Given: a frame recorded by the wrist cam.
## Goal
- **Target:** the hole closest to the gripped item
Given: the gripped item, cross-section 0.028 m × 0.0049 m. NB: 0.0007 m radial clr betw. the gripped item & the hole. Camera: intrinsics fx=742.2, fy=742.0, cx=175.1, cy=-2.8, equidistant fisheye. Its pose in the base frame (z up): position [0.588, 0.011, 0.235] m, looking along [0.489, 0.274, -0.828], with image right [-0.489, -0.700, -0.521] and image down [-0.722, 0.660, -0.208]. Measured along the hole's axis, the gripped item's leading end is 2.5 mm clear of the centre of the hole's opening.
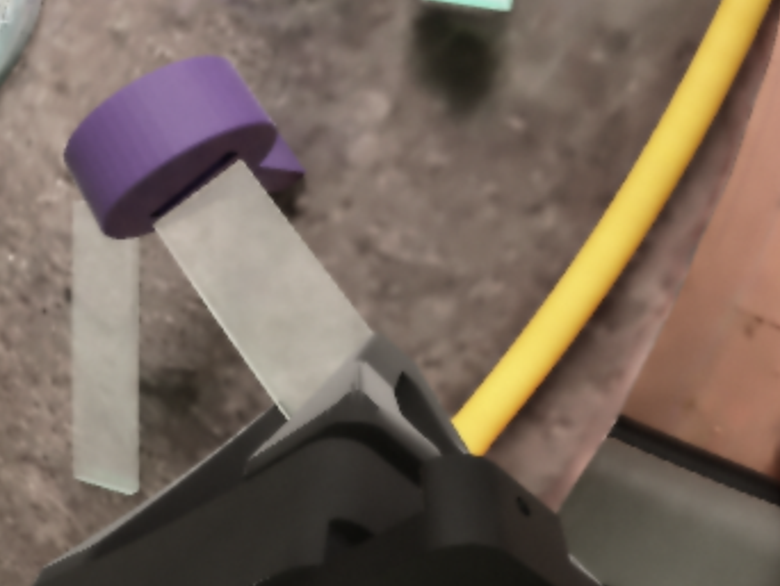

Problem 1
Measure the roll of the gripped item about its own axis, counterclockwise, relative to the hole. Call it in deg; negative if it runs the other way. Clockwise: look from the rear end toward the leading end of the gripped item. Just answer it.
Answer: -17
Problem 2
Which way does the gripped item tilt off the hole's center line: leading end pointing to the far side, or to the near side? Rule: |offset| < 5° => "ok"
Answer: ok
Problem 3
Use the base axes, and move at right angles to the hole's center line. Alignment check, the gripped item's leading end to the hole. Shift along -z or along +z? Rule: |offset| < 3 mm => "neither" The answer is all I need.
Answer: neither
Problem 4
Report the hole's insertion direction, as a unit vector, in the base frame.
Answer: [1.00, 0.01, 0.00]
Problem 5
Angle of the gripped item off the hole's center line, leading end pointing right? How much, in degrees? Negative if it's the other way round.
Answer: -3
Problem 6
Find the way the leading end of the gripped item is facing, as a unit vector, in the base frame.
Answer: [1.00, 0.06, 0.00]
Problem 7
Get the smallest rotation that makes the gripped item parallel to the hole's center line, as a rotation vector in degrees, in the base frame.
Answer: [0, 0, -3]
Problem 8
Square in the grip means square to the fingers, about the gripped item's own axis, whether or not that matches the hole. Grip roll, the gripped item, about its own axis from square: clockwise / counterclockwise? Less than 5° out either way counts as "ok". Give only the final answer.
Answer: Clockwise
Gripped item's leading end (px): (198, 193)
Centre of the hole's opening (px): (192, 185)
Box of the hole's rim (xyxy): [146, 151, 239, 217]
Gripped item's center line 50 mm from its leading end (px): (313, 353)
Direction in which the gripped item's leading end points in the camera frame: [-0.53, -0.68, 0.50]
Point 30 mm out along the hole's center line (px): (254, 284)
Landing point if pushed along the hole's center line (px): (193, 185)
